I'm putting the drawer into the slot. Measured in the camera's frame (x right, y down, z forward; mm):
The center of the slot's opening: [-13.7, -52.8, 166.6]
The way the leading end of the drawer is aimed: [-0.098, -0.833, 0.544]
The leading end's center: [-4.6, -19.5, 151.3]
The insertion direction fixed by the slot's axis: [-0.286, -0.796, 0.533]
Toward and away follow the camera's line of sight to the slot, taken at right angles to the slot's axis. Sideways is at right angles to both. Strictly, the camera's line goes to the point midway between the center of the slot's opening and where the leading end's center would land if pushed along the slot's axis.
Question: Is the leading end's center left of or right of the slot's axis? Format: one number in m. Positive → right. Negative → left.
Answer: -0.0029
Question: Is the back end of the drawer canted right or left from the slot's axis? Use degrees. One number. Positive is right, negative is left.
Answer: -11
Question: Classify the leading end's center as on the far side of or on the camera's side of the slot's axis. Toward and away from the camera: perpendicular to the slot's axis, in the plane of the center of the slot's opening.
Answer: far side
